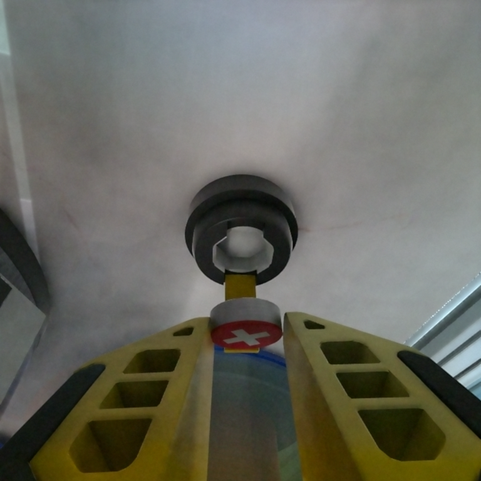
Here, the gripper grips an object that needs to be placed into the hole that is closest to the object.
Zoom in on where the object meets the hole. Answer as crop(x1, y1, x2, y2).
crop(110, 160, 370, 420)
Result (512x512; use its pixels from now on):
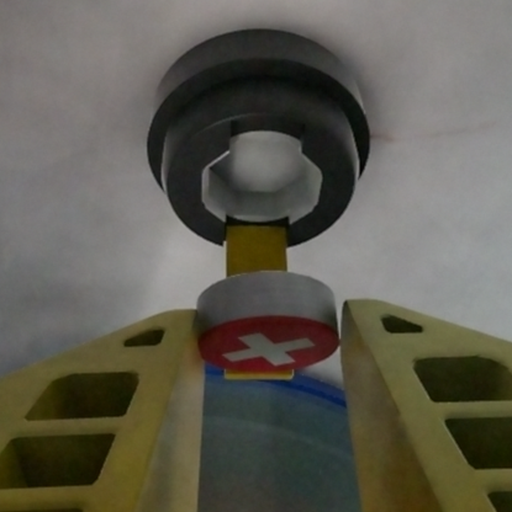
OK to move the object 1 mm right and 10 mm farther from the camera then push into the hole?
Not yet. Tilt the object's tail end 13° closer to the camera, pivoting on its leading end. Then make that move, and push it straight in.
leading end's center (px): [265, 300]
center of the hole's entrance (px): [261, 183]
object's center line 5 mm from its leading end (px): [267, 331]
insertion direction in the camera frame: [-0.04, -0.64, 0.76]
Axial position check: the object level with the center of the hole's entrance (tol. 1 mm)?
no
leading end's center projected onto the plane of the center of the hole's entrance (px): [256, 148]
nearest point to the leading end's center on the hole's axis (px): [271, 336]
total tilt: 13°
